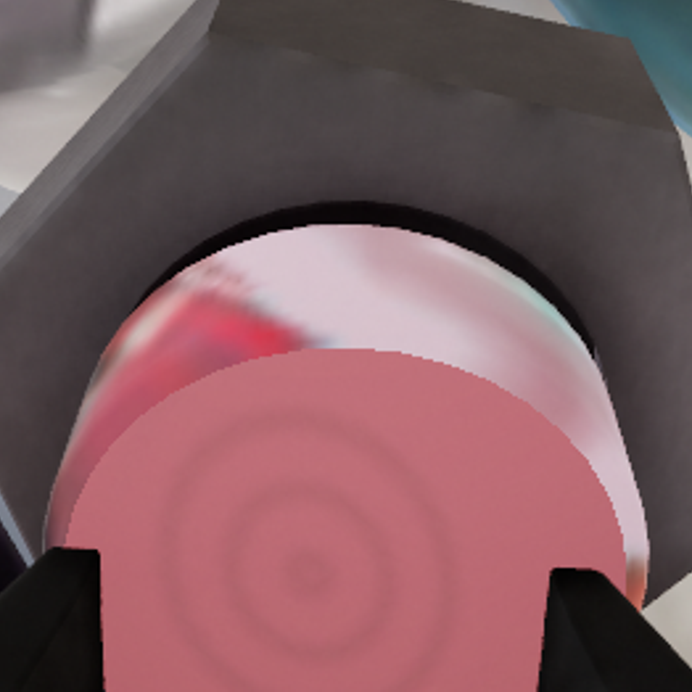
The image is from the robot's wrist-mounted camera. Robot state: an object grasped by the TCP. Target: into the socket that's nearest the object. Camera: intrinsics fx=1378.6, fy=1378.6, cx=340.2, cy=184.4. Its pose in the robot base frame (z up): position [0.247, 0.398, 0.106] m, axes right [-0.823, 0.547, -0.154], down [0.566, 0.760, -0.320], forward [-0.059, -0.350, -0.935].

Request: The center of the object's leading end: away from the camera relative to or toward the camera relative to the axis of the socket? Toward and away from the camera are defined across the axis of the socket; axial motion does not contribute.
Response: Toward
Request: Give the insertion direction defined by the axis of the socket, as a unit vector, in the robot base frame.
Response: [-0.31, -0.61, -0.73]
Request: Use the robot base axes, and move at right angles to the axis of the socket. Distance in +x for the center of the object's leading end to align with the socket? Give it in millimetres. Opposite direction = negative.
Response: 0.8
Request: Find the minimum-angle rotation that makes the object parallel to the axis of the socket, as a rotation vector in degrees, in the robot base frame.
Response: [0, 1, -1]
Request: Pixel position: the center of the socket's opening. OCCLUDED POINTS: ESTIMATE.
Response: (354, 432)
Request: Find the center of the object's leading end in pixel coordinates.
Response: (346, 456)
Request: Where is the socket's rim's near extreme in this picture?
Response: (364, 200)
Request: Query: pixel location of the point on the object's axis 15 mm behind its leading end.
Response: (344, 566)
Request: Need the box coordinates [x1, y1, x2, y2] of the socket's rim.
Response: [100, 200, 609, 631]
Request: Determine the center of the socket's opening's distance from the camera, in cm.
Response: 13.2 cm
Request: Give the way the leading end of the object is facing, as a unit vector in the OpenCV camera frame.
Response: [0.02, -0.40, 0.92]
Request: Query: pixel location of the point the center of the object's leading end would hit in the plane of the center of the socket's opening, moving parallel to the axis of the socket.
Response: (349, 410)
